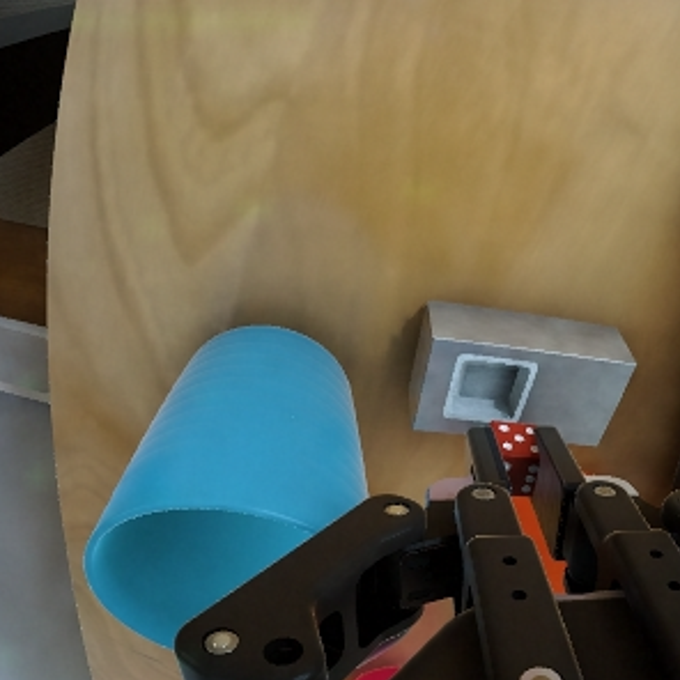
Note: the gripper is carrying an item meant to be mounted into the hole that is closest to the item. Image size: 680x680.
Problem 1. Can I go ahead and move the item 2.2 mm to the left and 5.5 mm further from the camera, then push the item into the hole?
No. That move goes the wrong way. Swing the item's rear end 4 deg further from the camera, pivoting on its leading end. Turn it 2 deg clockwise, as seen from its rear end. Move the item 2.2 mm to the left and 5.5 mm nearer to the camera. Then slide it straight in.
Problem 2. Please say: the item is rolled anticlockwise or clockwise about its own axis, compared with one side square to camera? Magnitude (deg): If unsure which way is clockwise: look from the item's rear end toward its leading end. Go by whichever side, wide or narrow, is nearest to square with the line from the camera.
Clockwise, 22 deg
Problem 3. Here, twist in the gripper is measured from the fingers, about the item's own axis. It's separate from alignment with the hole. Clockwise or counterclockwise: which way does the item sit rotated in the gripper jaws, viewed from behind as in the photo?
Clockwise
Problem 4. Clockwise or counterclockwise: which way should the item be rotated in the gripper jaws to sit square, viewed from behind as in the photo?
Counterclockwise
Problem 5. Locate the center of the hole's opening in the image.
(489, 390)
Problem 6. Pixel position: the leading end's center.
(509, 441)
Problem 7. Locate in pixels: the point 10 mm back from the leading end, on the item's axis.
(514, 464)
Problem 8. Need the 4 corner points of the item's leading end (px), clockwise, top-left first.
(489, 418), (541, 423), (528, 463), (478, 458)
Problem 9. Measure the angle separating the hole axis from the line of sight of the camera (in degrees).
40 deg
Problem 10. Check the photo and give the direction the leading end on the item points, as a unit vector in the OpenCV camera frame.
[0.00, -0.64, 0.77]
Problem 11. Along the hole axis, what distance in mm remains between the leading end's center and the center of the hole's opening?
17.8 mm
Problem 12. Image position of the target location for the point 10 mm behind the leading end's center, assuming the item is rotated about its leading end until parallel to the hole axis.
(515, 466)
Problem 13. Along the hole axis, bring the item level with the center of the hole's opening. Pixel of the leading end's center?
(499, 402)
